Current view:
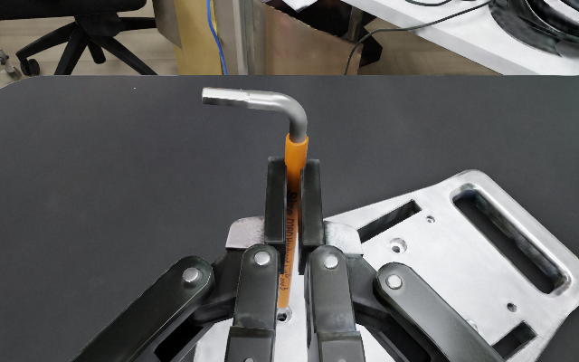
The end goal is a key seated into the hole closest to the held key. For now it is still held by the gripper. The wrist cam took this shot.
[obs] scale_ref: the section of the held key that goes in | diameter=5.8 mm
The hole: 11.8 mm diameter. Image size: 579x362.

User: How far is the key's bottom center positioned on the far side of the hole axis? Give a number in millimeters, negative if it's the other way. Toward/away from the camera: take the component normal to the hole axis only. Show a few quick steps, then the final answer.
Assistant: Bottom at (281, 310), hole at (282, 313)
Gap along the axis ≈ 21.0 mm
Pushed straight in, it lands at (280, 321)
Its miss has a component of 7.7 px to the near side
Scale that way ≈ 1.54 px/mm
Offset = 7.7 / 1.54 = 5.0 mm
Answer: -5.0

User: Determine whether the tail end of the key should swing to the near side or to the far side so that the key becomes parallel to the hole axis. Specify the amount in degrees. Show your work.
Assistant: If it were straight, the key would be seen about 19° from end-on
It's seen about 24° from end-on
Its tail end leans 24 - 19 = 5° to the far side, so its bottom points to the near side
Answer: 5 degrees to the near side

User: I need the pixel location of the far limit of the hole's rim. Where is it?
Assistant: (282, 304)

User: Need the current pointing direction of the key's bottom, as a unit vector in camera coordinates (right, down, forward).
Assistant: [-0.05, 0.66, 0.75]

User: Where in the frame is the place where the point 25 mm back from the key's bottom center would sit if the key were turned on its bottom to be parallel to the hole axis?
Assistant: (282, 295)
